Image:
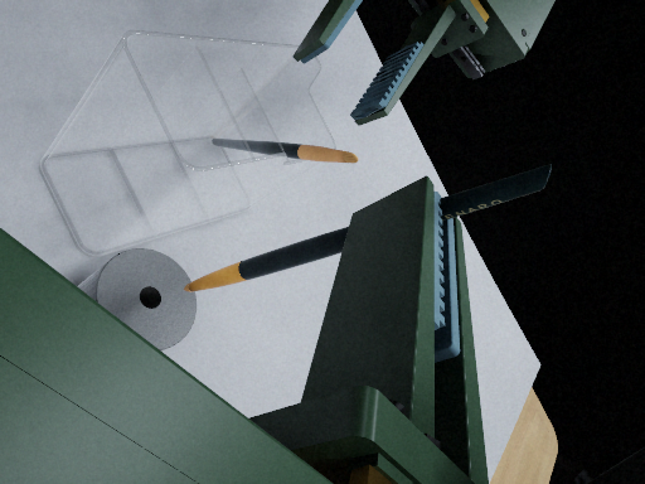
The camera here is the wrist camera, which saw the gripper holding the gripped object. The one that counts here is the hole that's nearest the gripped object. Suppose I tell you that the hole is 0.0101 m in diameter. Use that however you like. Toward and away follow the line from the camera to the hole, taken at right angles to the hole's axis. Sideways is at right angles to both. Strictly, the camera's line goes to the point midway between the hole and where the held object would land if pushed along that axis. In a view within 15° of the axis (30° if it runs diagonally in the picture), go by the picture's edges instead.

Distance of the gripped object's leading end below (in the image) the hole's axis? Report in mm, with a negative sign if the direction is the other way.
5
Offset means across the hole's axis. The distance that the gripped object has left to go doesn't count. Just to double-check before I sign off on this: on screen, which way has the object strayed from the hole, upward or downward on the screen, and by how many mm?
Downward, 5 mm
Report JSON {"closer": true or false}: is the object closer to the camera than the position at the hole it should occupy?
{"closer": false}
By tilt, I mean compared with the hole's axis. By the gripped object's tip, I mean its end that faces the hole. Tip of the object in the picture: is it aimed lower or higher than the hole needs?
higher
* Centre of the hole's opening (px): [150, 297]
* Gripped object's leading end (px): [183, 289]
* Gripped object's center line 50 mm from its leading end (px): [260, 265]
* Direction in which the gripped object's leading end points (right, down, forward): [-0.73, 0.23, 0.64]
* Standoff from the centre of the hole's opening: 18 mm
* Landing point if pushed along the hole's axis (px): [162, 301]
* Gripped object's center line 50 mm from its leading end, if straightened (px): [256, 246]
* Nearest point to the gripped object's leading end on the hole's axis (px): [170, 284]
